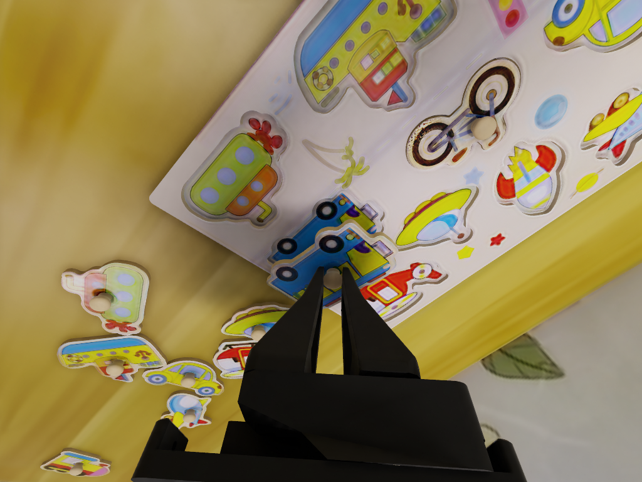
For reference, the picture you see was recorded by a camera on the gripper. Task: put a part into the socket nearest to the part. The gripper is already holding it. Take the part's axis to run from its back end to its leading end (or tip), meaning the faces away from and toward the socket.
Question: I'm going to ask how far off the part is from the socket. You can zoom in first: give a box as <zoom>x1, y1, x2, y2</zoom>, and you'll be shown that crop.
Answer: <zoom>220, 150, 440, 370</zoom>
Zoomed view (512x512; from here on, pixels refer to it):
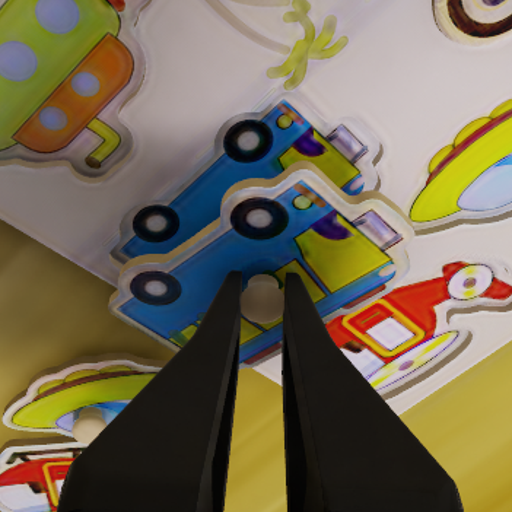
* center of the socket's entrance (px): (252, 212)
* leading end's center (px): (261, 272)
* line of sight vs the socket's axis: 36°
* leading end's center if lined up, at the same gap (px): (266, 263)
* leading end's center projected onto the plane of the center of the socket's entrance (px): (247, 221)

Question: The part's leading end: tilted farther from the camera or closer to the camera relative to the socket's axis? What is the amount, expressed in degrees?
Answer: closer, 4°

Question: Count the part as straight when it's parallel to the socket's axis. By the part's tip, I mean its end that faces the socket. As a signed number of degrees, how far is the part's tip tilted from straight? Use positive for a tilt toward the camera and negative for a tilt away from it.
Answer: +4°

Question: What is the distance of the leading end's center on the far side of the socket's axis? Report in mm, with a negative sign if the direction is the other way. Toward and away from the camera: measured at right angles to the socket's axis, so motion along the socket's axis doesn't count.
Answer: 2.6

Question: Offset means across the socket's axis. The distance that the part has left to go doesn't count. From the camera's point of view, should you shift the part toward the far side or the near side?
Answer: The near side
